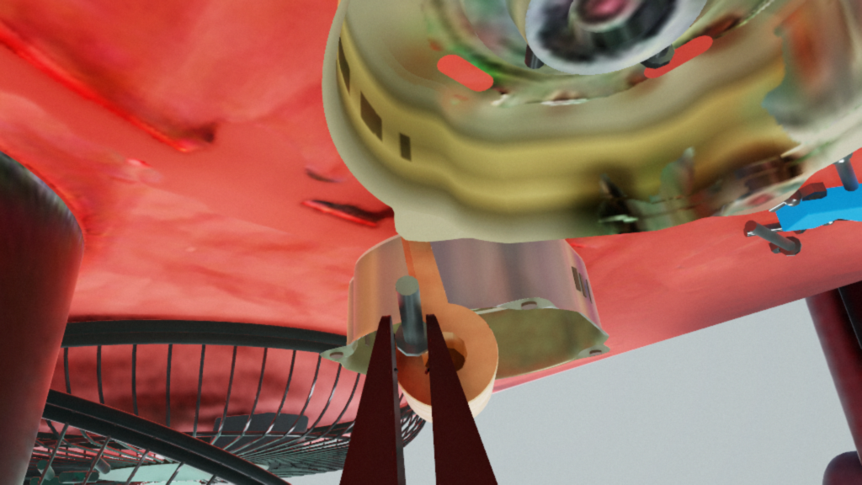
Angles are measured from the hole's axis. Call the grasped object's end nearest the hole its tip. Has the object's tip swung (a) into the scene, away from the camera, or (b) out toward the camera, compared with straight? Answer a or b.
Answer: b
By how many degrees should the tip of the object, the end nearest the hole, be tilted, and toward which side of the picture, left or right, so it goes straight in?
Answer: 2.7° to the right
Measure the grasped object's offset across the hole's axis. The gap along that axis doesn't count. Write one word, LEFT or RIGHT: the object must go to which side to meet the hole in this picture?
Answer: RIGHT
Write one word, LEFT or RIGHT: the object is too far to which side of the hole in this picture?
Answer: LEFT
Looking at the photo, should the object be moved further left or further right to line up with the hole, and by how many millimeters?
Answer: Further right, 4.6 mm
